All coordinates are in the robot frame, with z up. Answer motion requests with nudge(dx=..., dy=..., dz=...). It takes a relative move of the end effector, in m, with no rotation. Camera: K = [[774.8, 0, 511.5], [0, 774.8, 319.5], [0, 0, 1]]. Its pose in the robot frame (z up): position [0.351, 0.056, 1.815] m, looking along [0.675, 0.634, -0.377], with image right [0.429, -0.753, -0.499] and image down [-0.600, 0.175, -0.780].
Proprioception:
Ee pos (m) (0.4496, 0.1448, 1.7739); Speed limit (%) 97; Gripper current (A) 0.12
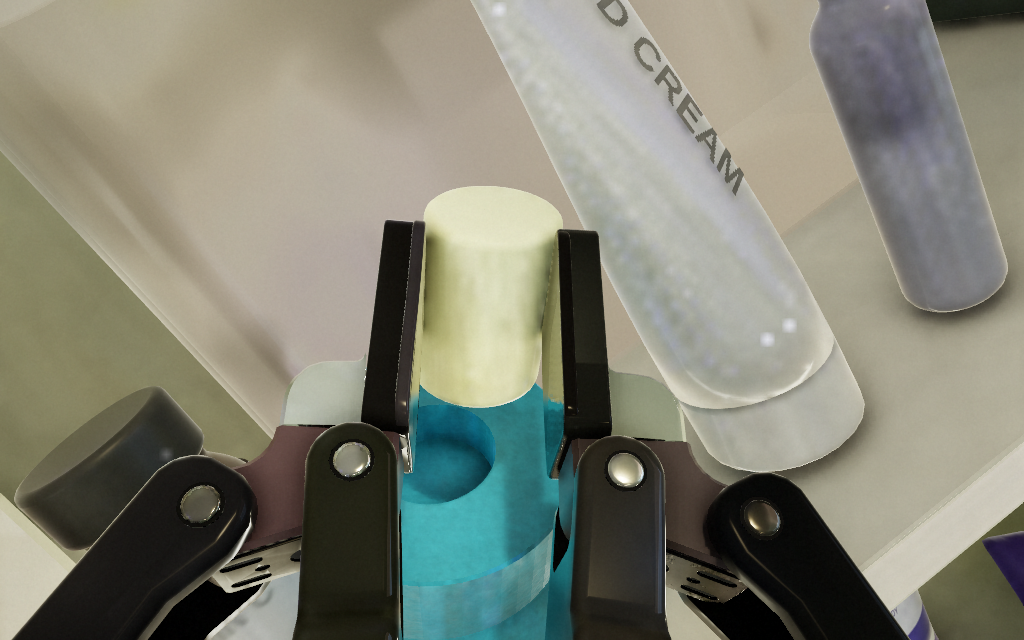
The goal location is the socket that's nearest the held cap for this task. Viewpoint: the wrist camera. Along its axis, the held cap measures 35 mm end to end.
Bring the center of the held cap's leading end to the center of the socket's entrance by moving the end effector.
nudge(dx=-0.0034, dy=0.0227, dz=-0.0167)

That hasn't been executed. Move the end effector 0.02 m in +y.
nudge(dx=0.0000, dy=0.0200, dz=0.0000)

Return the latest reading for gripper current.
0.12 A
